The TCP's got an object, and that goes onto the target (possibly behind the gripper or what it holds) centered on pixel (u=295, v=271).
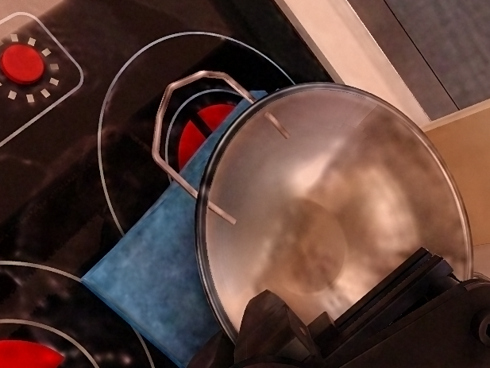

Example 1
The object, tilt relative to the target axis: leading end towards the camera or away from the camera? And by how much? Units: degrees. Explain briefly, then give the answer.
If it were straight, the object would be seen about 43° from end-on
It's seen about 31° from end-on
Its rear end leans 43 - 31 = 12° towards the camera, so its leading end points away from the camera
So: 12 degrees away
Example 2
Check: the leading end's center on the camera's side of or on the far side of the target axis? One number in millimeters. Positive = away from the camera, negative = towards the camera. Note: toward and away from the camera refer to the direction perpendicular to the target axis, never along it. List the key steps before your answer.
Leading end at (304, 245), target at (295, 271)
Gap along the axis ≈ 9.7 mm
Pushed straight on, it lands at (287, 249)
Its miss has a component of 3.2 px towards the camera
Scale that way ≈ 2.05 px/mm
Offset = 3.2 / 2.05 = 1.6 mm
So: -1.6
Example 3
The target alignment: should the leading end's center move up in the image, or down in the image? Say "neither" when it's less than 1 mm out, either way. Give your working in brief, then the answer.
Leading end at (304, 245), target at (295, 271)
Gap along the axis ≈ 9.7 mm
Pushed straight on, it lands at (287, 249)
Its miss has a component of 22.5 px up in the image
Scale that way ≈ 2.77 px/mm
Offset = 22.5 / 2.77 = 8.1 mm
So: Down
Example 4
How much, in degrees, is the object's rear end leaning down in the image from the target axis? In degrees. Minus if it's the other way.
0
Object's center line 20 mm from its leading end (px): (336, 238)
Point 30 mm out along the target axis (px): (356, 259)
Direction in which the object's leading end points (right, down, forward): [-0.41, 0.23, 0.88]
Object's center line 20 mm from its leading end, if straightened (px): (346, 235)
